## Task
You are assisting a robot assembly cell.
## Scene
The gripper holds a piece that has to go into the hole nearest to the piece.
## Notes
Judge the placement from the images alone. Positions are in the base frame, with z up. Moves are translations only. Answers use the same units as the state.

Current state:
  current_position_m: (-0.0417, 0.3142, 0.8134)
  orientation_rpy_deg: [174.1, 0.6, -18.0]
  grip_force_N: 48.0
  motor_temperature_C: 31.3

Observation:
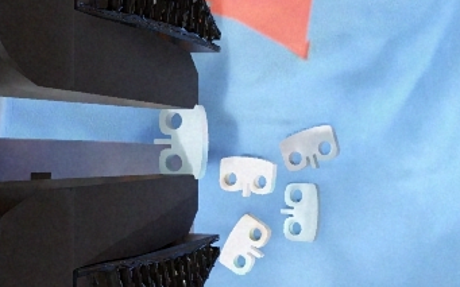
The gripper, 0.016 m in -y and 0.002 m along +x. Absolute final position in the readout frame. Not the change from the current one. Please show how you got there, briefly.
Now at (-0.0417, 0.3142, 0.8134)
Move by (0.0020, -0.0160, 0.0000)
x: -0.0417 + 0.0020 = -0.0397
y: 0.3142 - 0.0160 = 0.2982
z: 0.8134 + 0.0000 = 0.8134
Final answer: (-0.0397, 0.2982, 0.8134)
